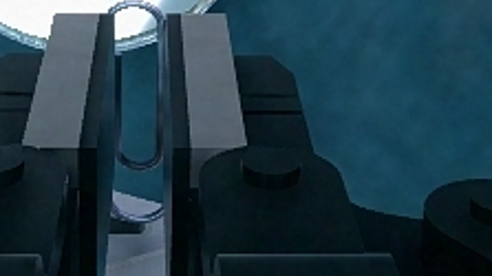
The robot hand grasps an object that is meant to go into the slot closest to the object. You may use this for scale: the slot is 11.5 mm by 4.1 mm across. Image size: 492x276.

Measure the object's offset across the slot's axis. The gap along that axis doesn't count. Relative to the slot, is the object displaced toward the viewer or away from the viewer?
Toward the viewer
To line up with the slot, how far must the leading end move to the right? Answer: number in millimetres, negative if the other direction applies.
-5
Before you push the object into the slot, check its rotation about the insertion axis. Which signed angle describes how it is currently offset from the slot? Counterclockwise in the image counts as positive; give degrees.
-6.8°
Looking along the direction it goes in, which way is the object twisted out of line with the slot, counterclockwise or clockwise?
It's twisted 6.8° clockwise out of line.
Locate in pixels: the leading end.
[137, 222]
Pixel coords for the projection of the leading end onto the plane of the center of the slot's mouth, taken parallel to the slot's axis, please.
[137, 232]
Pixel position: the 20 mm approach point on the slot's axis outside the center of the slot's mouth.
[97, 73]
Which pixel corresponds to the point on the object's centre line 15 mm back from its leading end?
[138, 108]
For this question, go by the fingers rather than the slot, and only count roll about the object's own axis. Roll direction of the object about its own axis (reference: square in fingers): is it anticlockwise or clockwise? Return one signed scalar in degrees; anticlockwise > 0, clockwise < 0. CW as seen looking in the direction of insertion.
-6.3
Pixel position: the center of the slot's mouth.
[97, 225]
